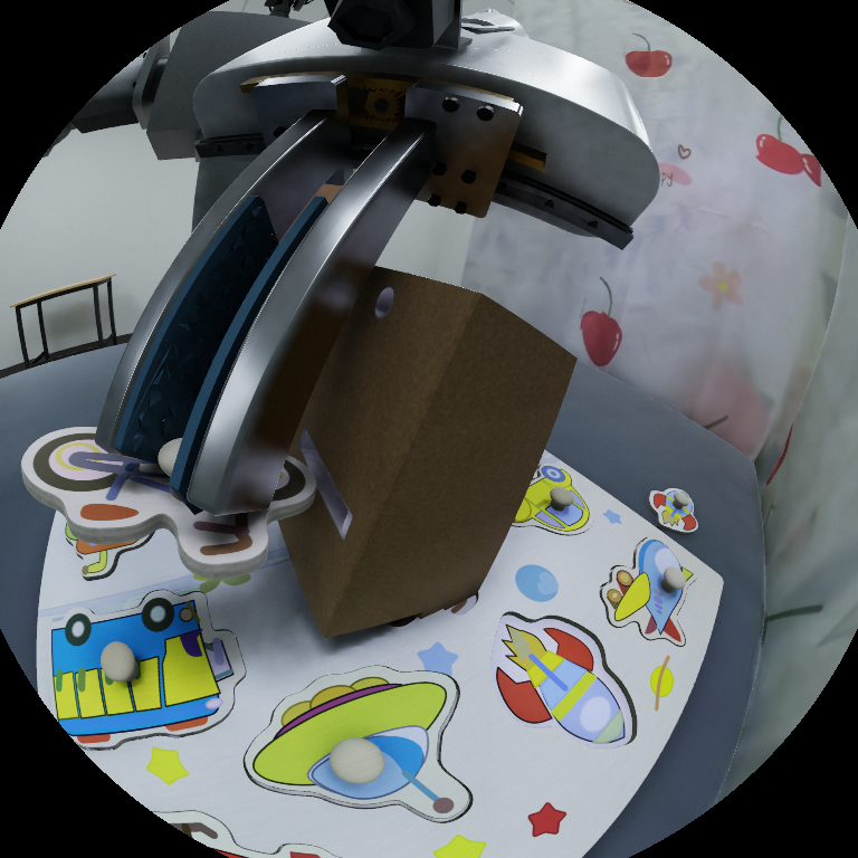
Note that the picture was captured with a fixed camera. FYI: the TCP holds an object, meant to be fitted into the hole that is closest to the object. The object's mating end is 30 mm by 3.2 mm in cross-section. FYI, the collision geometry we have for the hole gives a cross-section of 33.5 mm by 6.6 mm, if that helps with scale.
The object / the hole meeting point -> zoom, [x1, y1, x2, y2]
[0, 270, 510, 780]
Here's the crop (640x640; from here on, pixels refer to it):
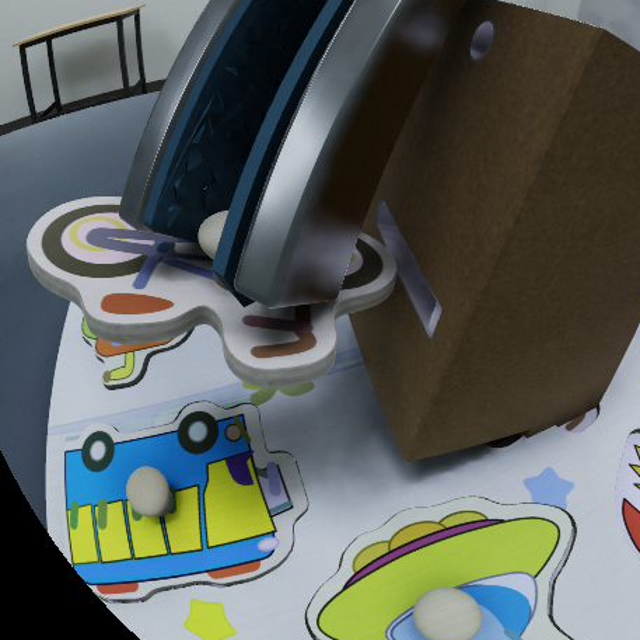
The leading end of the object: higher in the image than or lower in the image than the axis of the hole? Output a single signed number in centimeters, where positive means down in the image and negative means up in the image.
0.12
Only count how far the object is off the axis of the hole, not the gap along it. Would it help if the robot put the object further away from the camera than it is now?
No
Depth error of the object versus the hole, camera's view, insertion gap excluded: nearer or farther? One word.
farther
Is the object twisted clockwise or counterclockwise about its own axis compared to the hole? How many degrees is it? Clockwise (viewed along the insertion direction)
9° counterclockwise
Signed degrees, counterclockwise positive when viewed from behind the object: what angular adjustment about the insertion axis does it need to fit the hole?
-9
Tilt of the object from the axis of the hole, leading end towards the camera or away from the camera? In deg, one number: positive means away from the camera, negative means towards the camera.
-1
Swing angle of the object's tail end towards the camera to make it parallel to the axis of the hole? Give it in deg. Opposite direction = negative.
1
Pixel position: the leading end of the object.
[392, 262]
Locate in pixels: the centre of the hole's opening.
[401, 256]
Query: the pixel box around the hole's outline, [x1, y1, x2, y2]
[376, 199, 436, 329]
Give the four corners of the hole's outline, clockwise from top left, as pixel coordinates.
[383, 199], [436, 302], [426, 329], [376, 224]
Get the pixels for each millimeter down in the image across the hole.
5.1
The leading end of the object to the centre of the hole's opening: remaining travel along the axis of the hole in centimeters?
0.13 cm
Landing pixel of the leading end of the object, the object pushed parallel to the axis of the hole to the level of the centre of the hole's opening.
[398, 262]
